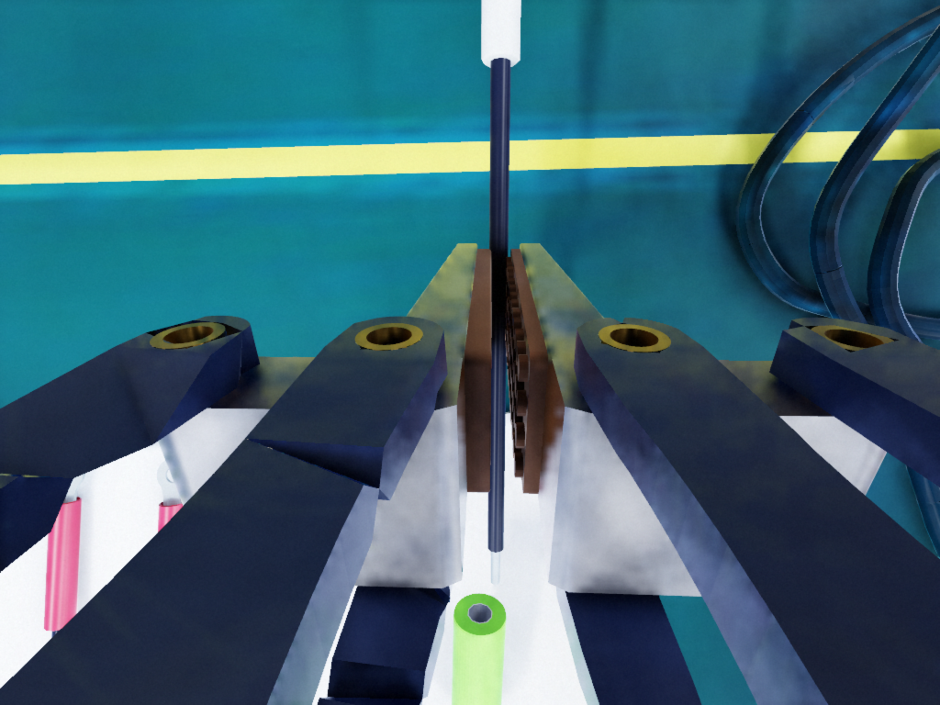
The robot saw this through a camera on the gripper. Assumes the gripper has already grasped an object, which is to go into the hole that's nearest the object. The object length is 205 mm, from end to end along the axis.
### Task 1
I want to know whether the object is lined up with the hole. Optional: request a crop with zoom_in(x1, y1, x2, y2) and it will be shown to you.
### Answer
zoom_in(420, 480, 580, 640)
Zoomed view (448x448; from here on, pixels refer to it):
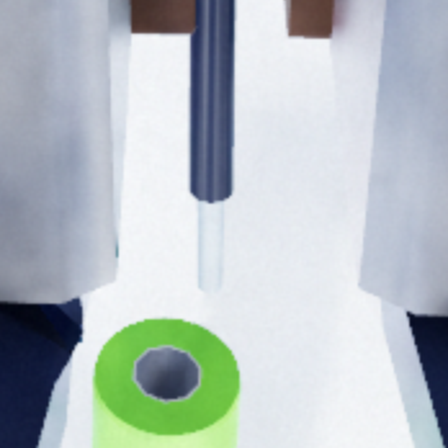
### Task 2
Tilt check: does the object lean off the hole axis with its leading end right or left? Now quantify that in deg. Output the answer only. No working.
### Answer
right, 2°
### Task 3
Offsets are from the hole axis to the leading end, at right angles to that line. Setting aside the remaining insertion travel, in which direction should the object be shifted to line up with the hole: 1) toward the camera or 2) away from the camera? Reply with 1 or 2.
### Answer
1
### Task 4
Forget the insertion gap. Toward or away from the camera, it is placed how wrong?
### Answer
Too far away from the camera
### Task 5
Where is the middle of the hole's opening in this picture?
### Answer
(167, 373)
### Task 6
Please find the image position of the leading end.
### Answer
(209, 284)
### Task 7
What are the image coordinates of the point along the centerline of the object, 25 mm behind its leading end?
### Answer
(212, 36)
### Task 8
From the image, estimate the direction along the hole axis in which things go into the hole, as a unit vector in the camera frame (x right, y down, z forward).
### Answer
[-0.03, 0.97, 0.24]
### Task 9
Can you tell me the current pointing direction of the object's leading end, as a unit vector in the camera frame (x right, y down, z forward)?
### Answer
[0.00, 0.98, 0.22]
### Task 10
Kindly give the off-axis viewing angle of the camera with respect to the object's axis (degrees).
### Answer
50°
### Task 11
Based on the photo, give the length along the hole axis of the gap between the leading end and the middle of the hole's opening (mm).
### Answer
8.2 mm
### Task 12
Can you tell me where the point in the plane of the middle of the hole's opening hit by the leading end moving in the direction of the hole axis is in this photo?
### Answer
(206, 359)
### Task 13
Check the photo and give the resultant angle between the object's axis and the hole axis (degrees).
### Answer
2°
